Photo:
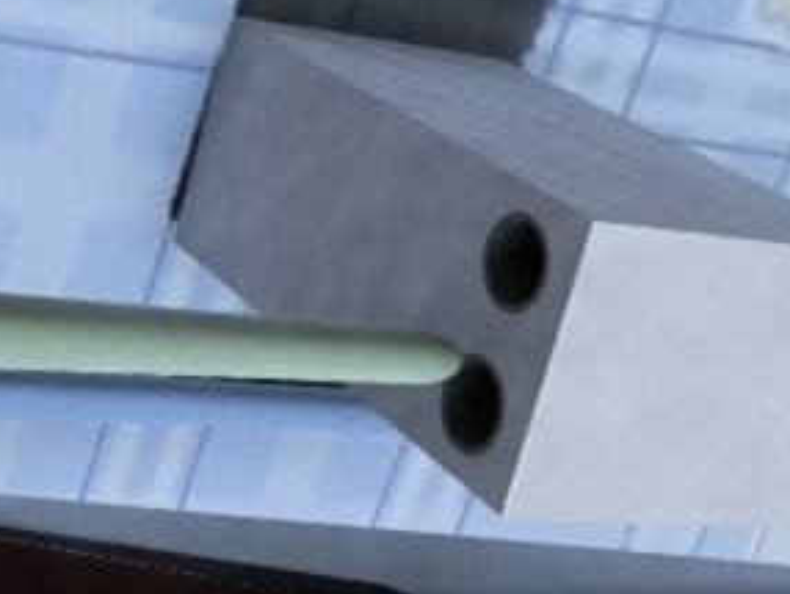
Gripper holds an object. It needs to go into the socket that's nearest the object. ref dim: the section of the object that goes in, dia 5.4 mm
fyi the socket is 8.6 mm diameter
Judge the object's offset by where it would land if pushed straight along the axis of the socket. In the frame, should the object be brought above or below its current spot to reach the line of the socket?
Below
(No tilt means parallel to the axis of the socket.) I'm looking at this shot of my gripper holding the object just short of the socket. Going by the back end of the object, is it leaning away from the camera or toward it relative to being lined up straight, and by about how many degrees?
Toward the camera, 17°
